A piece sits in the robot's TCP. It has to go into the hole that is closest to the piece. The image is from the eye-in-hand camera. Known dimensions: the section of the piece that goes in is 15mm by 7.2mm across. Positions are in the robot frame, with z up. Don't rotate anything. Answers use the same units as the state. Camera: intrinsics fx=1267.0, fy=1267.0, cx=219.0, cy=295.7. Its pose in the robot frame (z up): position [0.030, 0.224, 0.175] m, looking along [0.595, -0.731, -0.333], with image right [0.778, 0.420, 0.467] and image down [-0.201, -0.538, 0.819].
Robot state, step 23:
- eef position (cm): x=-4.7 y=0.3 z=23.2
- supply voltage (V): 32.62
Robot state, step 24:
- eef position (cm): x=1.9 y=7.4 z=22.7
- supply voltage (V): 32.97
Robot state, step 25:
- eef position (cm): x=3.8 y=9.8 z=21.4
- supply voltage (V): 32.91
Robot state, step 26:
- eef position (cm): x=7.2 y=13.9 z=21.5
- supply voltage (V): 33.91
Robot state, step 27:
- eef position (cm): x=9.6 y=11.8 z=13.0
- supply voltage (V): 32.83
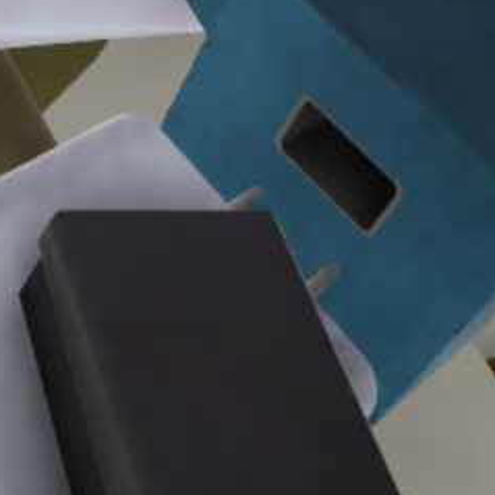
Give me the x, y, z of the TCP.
x=9.6 y=11.8 z=13.0
